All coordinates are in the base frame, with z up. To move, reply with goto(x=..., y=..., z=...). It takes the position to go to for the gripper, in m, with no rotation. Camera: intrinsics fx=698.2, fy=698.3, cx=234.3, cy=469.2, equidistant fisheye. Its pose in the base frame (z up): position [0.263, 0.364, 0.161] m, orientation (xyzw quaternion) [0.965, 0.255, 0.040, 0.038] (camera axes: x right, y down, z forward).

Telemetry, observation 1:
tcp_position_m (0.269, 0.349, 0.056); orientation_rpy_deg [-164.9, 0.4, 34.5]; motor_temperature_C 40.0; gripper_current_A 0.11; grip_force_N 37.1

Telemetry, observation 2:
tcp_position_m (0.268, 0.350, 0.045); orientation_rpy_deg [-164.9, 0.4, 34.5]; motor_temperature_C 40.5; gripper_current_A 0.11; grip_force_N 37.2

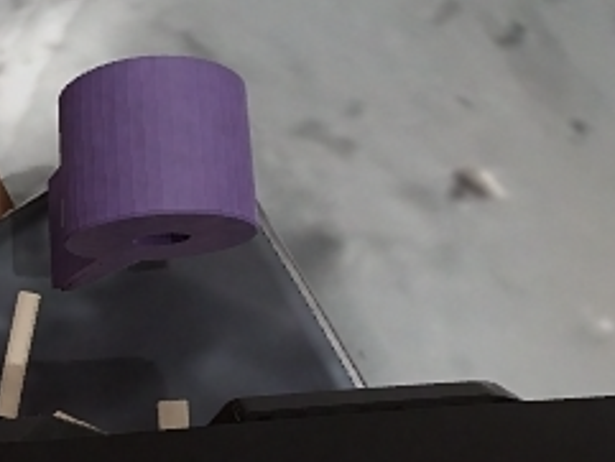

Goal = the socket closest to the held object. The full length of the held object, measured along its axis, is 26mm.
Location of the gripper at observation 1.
(0.269, 0.349, 0.056)

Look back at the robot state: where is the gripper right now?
(0.268, 0.350, 0.045)
